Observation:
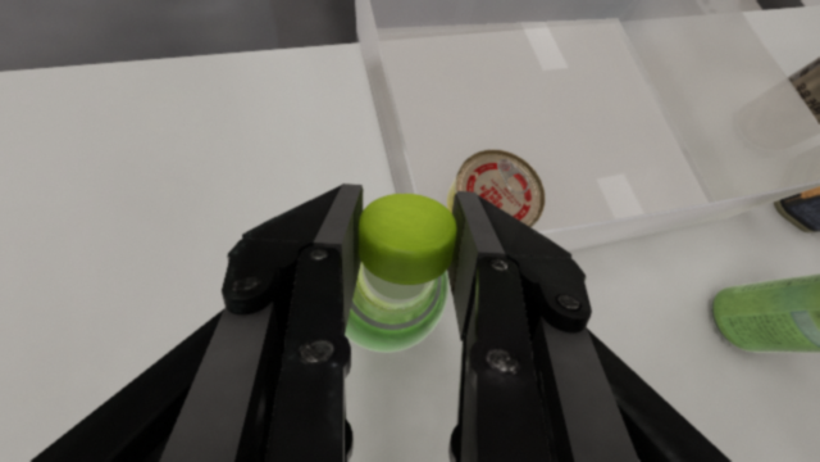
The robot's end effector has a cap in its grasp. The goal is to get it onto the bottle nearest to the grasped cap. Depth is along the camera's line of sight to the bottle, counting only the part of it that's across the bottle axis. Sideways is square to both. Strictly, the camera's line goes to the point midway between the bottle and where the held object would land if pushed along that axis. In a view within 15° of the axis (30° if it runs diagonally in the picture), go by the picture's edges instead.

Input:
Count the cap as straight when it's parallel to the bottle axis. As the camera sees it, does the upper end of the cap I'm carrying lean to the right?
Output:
No
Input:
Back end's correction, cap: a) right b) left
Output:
a
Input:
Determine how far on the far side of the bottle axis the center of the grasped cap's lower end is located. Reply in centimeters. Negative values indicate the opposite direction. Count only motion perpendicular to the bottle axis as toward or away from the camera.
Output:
0.19
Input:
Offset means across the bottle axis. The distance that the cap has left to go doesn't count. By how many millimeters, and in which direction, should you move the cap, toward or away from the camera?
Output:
1.9 mm toward the camera
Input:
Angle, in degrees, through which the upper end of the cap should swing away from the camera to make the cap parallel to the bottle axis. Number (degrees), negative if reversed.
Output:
-28
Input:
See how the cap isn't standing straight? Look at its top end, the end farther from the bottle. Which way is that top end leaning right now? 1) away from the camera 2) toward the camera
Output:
1
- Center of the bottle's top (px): (400, 262)
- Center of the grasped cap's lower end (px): (405, 248)
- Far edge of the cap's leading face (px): (423, 223)
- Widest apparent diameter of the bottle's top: 73 px
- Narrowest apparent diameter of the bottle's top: 71 px
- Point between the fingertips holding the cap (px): (407, 226)
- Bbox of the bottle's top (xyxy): [363, 227, 436, 299]
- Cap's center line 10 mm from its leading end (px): (408, 224)
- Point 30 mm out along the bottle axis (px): (412, 236)
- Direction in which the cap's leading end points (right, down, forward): [-0.07, 0.76, 0.64]
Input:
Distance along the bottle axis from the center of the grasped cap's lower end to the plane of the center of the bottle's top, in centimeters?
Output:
Can't tell exactly from nearly end-on: about 0.40 to 1.70 cm. A look from the side would settle it.
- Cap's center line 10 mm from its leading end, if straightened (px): (410, 239)
